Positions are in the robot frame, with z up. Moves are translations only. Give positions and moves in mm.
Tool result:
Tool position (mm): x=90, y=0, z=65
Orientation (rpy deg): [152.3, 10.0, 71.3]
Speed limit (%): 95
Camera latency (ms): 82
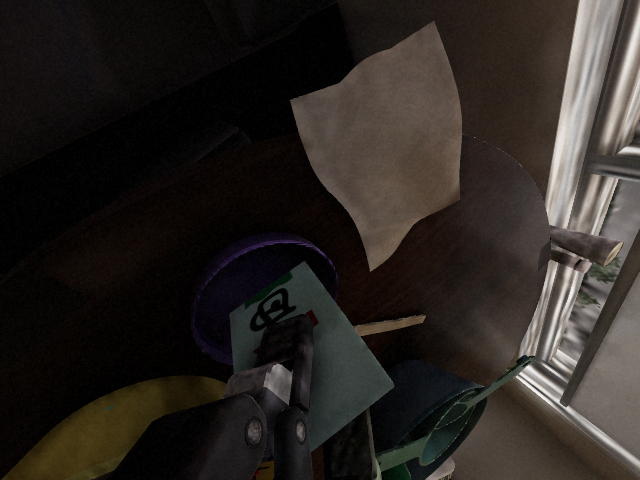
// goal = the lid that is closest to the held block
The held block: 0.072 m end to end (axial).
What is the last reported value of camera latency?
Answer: 82 ms
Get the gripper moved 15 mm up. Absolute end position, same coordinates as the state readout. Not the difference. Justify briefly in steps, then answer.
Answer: Now at x=90, y=0, z=65
Move by x=0, y=0, z=15
x: 90 + 0 = 90
y: 0 + 0 = 0
z: 65 + 15 = 80
So: x=90, y=0, z=80
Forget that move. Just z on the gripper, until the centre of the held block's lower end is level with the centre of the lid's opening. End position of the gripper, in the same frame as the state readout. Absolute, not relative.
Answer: x=90, y=0, z=55
